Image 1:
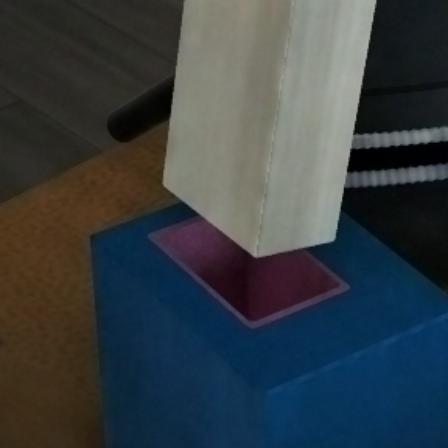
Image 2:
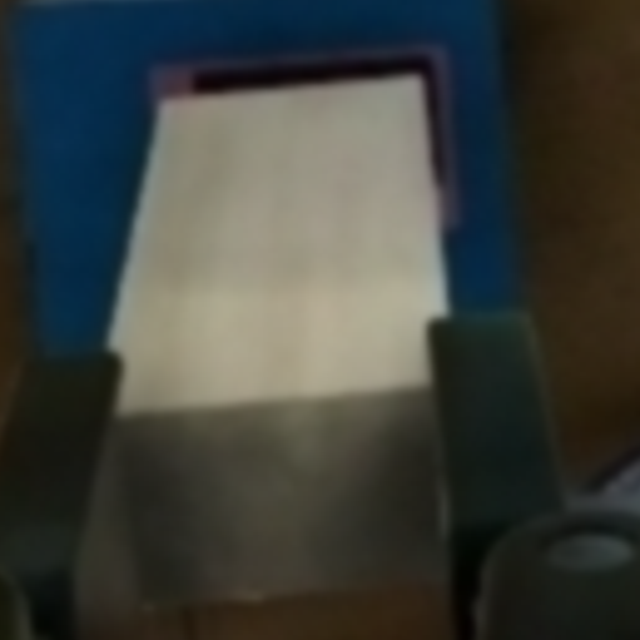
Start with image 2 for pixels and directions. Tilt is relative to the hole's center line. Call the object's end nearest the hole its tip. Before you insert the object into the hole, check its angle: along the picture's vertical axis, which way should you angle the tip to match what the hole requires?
Down
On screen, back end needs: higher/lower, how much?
Higher, 11°
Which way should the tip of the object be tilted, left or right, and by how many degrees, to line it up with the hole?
Right, 2 degrees
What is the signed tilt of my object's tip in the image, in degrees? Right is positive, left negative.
-2°
